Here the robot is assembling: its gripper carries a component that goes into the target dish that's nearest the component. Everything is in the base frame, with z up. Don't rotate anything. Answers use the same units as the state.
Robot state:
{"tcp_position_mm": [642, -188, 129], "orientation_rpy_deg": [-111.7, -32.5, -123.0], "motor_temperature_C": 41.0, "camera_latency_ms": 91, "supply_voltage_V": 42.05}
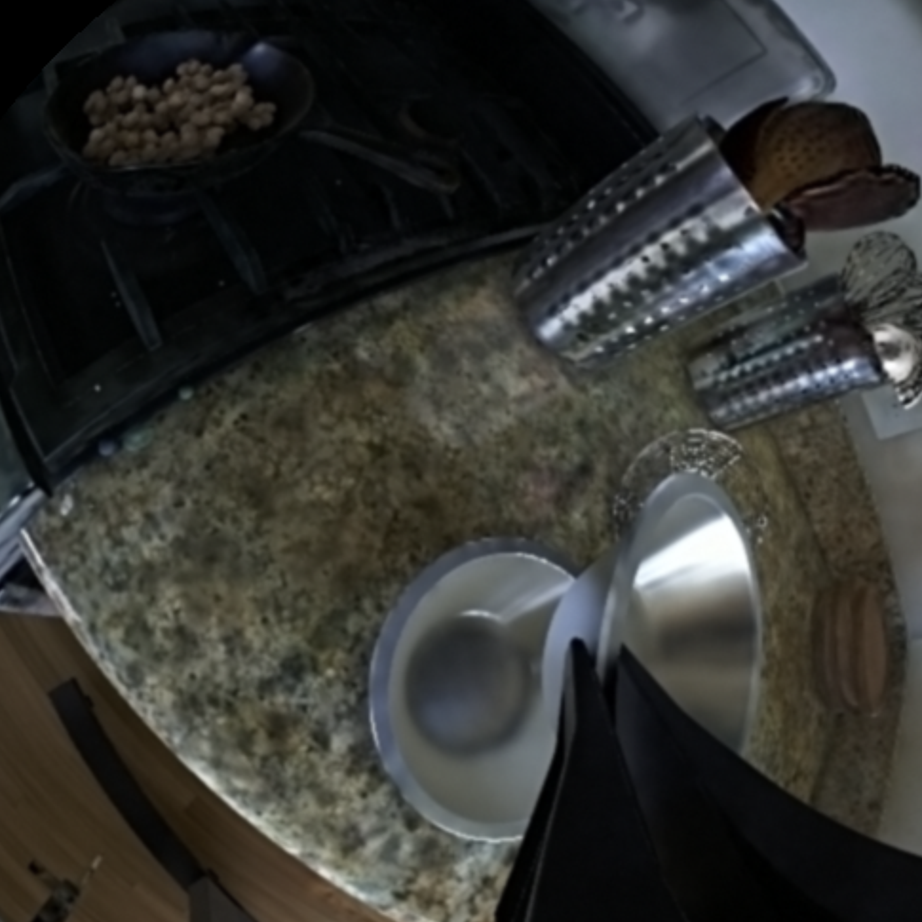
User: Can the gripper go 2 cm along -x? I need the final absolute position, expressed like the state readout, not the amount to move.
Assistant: [622, -188, 129]

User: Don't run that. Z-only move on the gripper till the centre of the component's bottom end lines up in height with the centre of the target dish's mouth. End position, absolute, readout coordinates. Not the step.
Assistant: [642, -188, 94]
